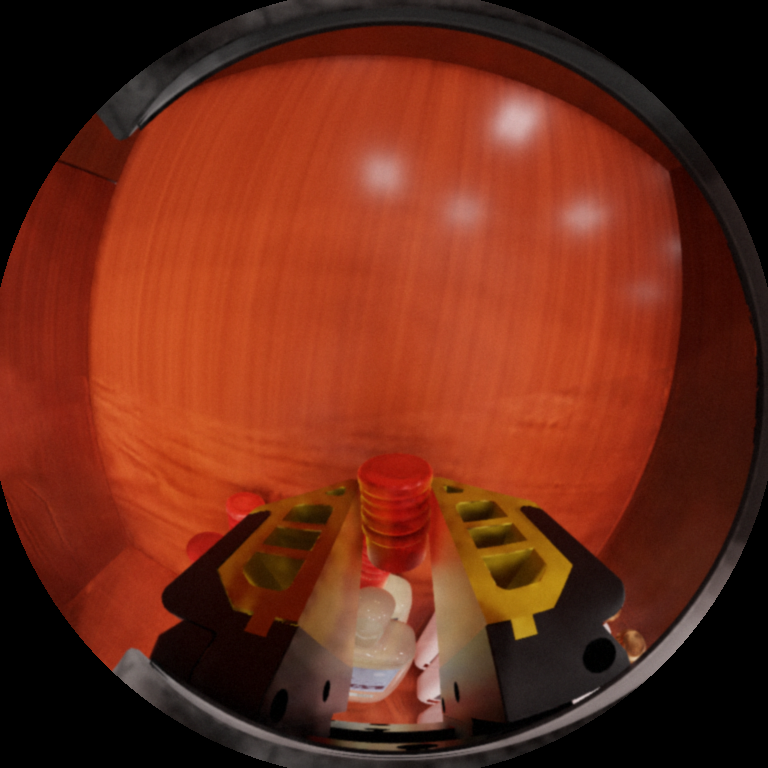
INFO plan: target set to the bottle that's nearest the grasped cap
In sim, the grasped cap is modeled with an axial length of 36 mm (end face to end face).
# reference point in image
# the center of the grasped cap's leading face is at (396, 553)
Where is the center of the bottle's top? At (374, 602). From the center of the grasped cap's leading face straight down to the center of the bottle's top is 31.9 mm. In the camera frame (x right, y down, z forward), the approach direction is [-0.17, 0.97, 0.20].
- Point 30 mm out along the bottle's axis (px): (386, 560)
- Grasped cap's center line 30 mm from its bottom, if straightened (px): (415, 487)
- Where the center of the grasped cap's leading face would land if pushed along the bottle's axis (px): (382, 598)
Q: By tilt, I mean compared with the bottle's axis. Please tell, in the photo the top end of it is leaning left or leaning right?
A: left
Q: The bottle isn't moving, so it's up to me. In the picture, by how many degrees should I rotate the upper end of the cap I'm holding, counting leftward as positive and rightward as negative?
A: -12°
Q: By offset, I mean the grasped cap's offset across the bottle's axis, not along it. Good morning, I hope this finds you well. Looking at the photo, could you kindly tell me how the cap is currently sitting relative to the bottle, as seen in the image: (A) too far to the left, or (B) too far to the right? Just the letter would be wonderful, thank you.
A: B
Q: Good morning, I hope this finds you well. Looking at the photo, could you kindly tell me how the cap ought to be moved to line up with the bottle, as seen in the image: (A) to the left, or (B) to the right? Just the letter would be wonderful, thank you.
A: A
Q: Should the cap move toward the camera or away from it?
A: toward
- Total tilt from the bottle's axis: 12°
